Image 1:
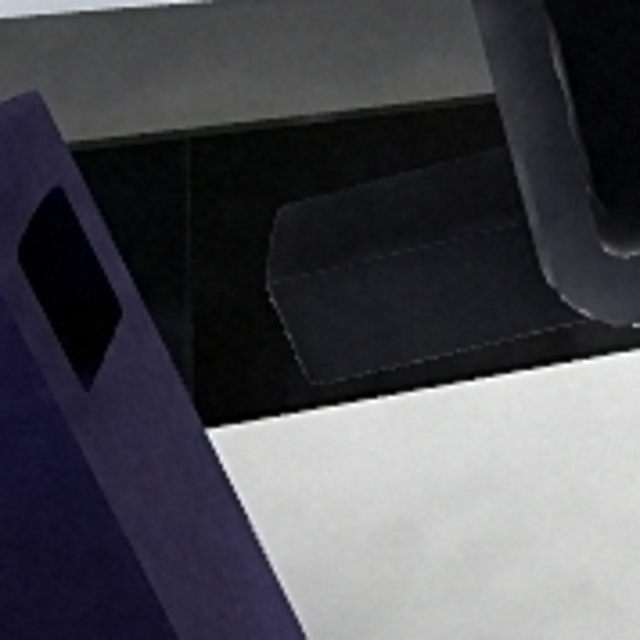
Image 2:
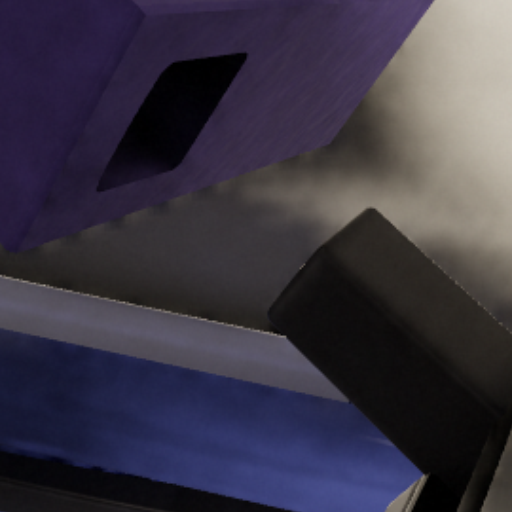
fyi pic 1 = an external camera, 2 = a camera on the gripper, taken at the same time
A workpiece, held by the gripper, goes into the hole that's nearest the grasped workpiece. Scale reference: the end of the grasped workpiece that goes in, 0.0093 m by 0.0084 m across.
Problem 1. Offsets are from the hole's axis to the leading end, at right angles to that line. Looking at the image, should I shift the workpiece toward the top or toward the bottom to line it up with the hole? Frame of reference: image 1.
Shift it toward the top of the image.

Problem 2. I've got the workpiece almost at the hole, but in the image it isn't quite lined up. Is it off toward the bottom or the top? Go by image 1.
bottom

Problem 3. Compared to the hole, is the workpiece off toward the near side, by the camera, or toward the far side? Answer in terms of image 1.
Toward the near side, 0.8 mm.

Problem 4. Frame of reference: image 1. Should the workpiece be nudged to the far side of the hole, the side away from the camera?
Yes

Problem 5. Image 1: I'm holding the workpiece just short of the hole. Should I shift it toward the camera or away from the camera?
I should shift it away from the camera.

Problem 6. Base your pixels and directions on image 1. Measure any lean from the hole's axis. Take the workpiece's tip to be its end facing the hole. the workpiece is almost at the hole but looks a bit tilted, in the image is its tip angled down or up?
its tip is angled up.
